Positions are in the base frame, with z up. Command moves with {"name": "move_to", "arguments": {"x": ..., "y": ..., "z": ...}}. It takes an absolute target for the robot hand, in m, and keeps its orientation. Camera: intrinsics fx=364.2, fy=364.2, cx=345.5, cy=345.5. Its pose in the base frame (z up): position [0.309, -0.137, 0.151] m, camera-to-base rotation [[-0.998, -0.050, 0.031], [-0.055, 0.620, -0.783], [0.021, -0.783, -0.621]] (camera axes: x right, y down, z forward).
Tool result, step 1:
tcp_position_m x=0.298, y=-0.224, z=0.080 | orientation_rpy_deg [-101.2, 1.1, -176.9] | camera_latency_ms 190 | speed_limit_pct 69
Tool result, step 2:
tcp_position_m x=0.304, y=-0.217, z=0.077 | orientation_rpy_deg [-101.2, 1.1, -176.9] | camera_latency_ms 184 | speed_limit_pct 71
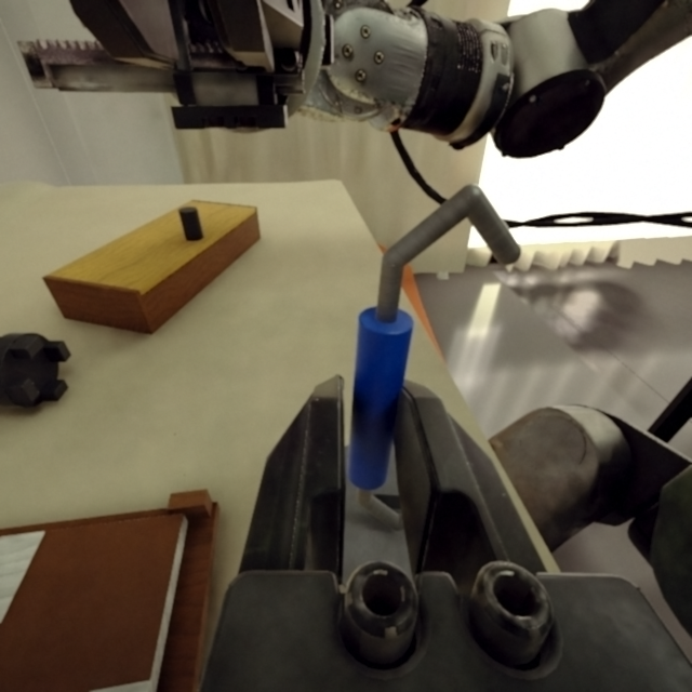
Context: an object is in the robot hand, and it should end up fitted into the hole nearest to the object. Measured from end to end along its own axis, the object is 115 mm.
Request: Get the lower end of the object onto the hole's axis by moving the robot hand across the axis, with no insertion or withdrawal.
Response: {"name": "move_to", "arguments": {"x": 0.301, "y": -0.227, "z": 0.077}}
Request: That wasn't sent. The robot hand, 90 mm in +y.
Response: {"name": "move_to", "arguments": {"x": 0.304, "y": -0.127, "z": 0.077}}
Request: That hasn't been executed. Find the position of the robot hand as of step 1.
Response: x=0.298, y=-0.224, z=0.080
